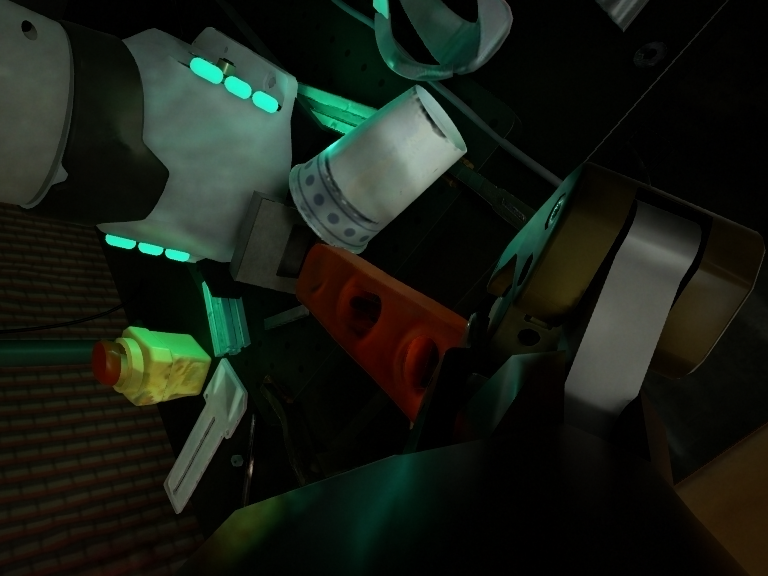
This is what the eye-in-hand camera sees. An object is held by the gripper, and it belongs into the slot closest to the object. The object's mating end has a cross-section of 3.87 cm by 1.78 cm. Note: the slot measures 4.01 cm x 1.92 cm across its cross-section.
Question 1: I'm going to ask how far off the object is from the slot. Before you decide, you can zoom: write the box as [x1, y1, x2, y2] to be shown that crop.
[240, 170, 470, 400]
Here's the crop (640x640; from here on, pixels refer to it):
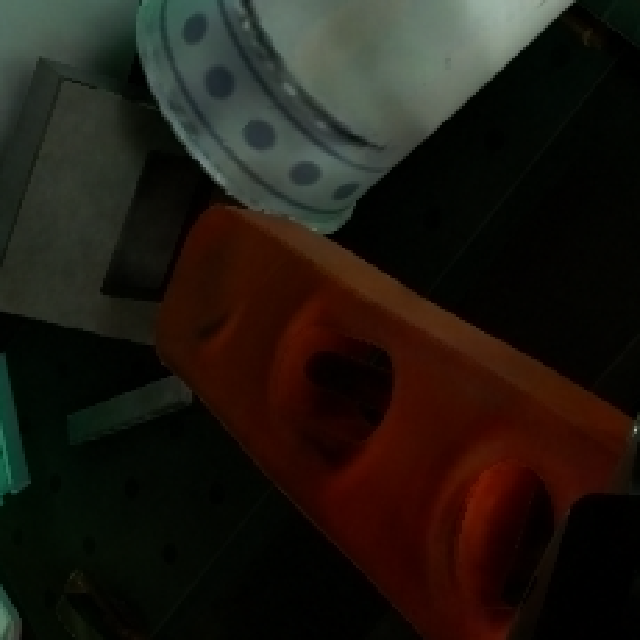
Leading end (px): (207, 275)
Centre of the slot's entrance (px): (161, 229)
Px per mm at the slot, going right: 4.0
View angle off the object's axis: 28 degrees
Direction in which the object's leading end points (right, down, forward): [-0.49, -0.33, 0.80]
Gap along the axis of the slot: 38 mm
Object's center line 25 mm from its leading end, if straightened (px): (245, 312)
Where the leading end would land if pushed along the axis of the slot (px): (160, 228)
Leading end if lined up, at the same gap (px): (208, 276)
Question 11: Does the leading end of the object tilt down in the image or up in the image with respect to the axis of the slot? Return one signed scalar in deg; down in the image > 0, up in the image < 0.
0
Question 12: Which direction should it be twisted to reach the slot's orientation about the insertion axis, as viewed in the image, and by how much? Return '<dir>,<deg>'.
counterclockwise,2
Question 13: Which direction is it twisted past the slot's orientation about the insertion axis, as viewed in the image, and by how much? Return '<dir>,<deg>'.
clockwise,2
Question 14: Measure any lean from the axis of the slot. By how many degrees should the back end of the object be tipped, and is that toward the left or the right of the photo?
4°, toward the left.
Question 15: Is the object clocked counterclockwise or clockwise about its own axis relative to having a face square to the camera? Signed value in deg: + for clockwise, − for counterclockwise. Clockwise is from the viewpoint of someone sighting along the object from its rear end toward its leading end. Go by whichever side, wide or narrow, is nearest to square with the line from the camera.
-20
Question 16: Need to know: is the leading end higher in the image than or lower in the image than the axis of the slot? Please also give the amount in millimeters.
0 mm
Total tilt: 4 degrees
